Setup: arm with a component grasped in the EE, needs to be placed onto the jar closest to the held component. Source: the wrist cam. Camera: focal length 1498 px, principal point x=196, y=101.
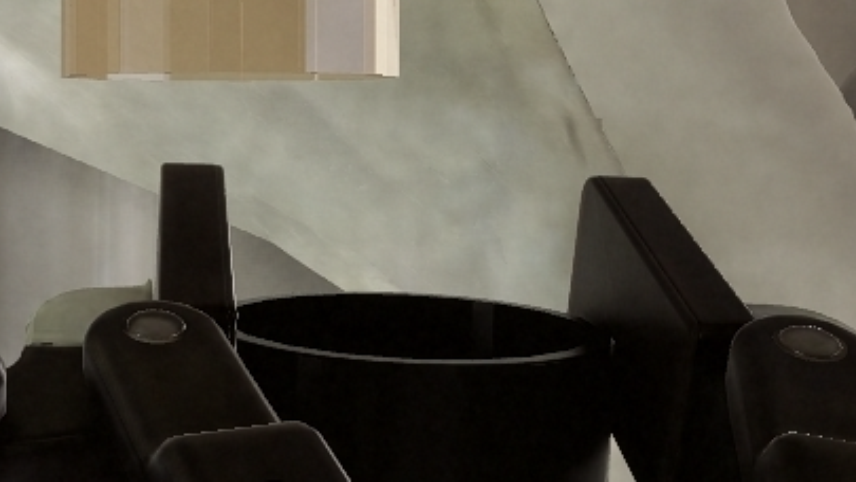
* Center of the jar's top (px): x=226, y=79
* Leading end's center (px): x=405, y=322
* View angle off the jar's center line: 89 degrees
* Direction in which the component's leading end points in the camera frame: [0.02, -1.00, -0.03]
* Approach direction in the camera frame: [0.01, -1.00, 0.00]
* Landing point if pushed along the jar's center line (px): x=408, y=80

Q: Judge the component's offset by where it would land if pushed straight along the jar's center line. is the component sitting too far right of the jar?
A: yes

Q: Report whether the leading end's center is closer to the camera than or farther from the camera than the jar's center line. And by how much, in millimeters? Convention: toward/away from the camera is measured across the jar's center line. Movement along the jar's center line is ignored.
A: Can't tell exactly from this view: somewhere between 11.0 mm closer and 5.0 mm farther. I'd look again from closer, or from another side.

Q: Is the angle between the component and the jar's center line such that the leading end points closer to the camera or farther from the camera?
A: Closer

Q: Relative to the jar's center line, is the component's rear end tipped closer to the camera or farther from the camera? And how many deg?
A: Farther, 2 degrees
